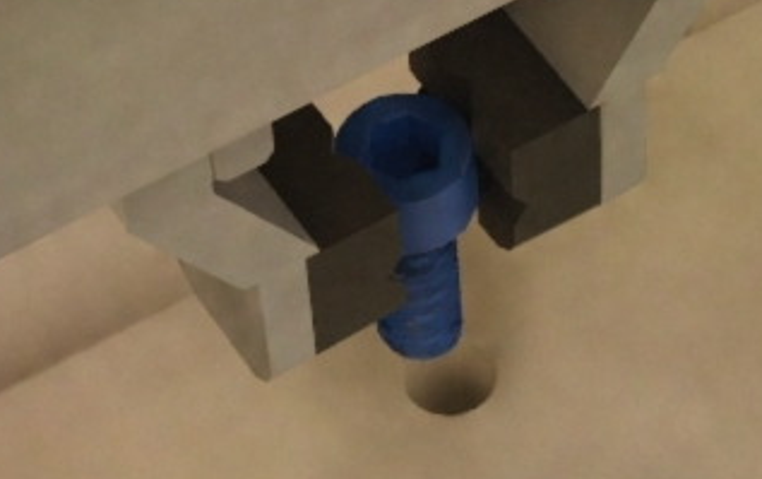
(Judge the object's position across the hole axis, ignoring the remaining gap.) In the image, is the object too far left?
Yes
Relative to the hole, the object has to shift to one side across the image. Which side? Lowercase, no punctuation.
right
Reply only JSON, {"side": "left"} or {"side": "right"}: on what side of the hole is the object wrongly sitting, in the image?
{"side": "left"}
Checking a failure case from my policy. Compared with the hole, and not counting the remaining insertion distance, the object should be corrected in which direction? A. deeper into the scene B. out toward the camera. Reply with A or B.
A
